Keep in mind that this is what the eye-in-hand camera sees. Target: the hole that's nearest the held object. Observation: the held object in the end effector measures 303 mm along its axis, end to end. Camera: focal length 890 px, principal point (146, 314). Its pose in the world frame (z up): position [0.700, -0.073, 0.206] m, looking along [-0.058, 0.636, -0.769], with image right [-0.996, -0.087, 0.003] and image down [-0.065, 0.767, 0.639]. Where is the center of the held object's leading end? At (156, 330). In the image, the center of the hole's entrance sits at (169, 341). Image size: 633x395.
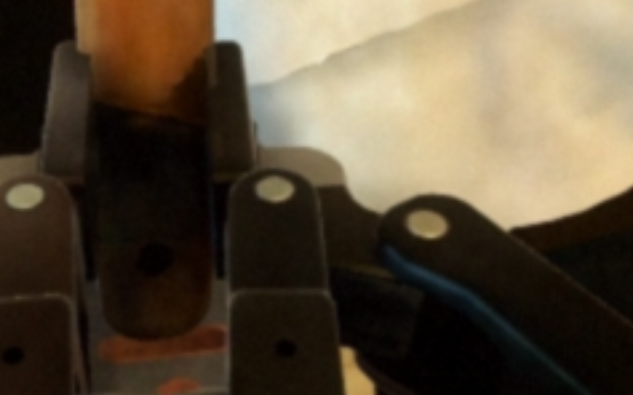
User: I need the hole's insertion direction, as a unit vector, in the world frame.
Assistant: [-0.13, 0.99, 0.00]

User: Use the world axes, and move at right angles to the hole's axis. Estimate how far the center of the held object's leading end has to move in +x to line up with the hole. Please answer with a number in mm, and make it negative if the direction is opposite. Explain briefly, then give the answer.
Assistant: Move right ≈ 2.6 mm, along [-0.99, -0.13, -0.01]
Move away from the camera ≈ -2.2 mm, along [0.01, 0.00, -1.00]
x: 2.6 × -0.99 + -2.2 × 0.01 = -2.6 mm
=> -2.6

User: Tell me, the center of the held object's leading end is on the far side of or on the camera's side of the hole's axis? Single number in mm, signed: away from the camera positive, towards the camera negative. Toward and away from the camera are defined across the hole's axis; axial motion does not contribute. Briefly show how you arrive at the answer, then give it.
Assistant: Leading end at (156, 330), hole at (169, 341)
Gap along the axis ≈ 1.4 mm
Pushed straight in, it lands at (157, 335)
Its miss has a component of 6.9 px away from the camera
Scale that way ≈ 3.15 px/mm
Offset = 6.9 / 3.15 = 2.2 mm
=> +2.2

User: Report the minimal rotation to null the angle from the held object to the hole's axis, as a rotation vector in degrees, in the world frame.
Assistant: [-1, 0, 0]

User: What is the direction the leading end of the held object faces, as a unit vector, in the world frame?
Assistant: [-0.13, 0.99, 0.02]

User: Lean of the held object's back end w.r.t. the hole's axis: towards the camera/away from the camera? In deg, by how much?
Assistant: Away, 1 degree

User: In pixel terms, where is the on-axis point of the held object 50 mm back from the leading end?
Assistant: (147, 109)

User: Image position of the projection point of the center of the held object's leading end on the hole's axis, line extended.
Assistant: (169, 337)
